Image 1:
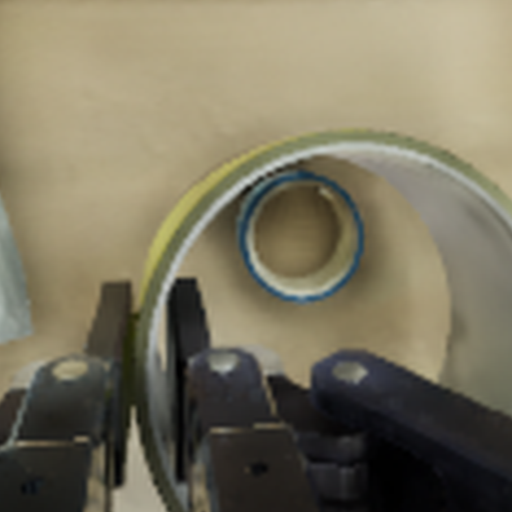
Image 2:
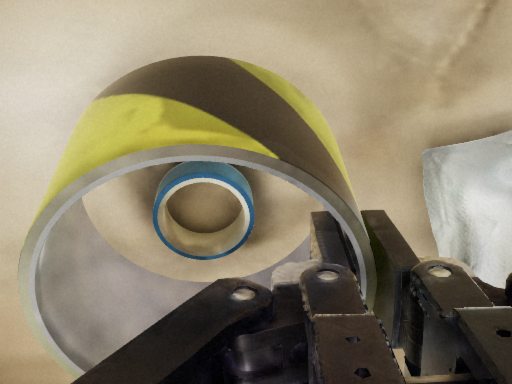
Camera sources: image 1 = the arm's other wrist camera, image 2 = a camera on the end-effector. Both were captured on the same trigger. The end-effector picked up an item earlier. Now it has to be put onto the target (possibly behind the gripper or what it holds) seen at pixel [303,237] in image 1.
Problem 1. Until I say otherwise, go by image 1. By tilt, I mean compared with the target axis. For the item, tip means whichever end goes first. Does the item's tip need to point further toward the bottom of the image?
No

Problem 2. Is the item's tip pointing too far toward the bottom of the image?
Yes

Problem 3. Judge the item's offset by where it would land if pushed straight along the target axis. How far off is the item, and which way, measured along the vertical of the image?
16.0 mm toward the bottom

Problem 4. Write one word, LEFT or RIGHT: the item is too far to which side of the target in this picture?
LEFT

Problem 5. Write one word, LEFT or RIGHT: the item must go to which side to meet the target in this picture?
RIGHT
